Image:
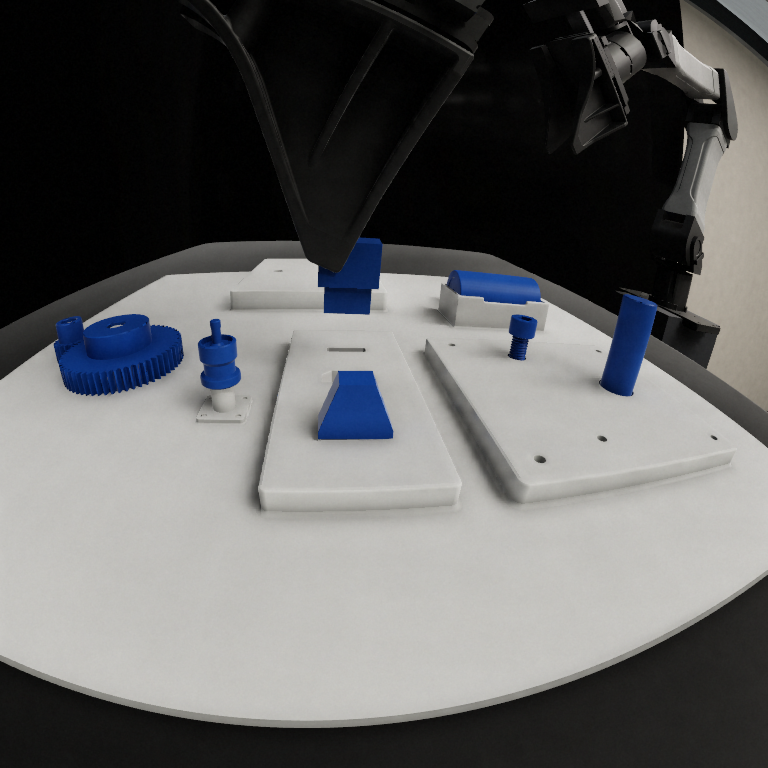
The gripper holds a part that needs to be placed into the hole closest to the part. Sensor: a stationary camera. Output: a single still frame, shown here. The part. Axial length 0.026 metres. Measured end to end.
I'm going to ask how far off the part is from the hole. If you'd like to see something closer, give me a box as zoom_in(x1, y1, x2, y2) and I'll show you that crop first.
zoom_in(270, 220, 450, 400)
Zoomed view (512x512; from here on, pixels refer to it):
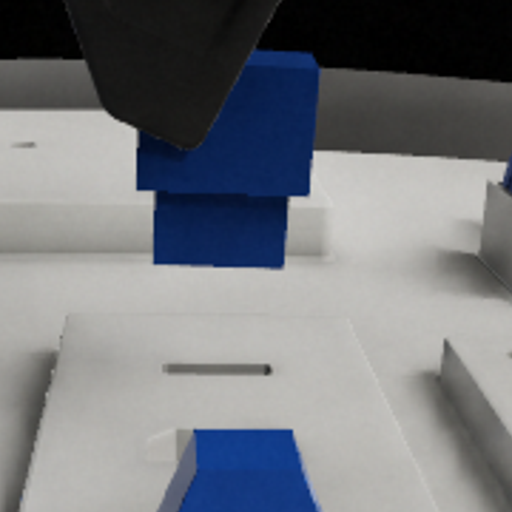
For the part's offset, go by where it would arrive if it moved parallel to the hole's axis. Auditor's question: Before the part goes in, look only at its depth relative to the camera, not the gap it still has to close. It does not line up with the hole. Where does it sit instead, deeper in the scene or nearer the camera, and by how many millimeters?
Deeper in the scene, 7.6 mm
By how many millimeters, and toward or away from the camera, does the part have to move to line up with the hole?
7.6 mm toward the camera.
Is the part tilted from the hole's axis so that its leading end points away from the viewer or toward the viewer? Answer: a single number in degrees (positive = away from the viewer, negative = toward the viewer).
4
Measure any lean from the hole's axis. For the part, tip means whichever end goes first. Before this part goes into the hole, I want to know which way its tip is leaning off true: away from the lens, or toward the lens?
Away from the lens
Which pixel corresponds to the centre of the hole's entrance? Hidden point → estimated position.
[219, 443]
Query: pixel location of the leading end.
[217, 256]
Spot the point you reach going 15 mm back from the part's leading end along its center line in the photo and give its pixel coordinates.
[223, 143]
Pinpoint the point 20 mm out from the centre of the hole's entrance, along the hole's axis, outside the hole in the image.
[225, 297]
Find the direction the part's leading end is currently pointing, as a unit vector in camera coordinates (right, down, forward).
[-0.09, 0.86, 0.50]
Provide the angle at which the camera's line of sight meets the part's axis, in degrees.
70
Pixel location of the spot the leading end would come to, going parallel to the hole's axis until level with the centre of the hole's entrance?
[212, 419]
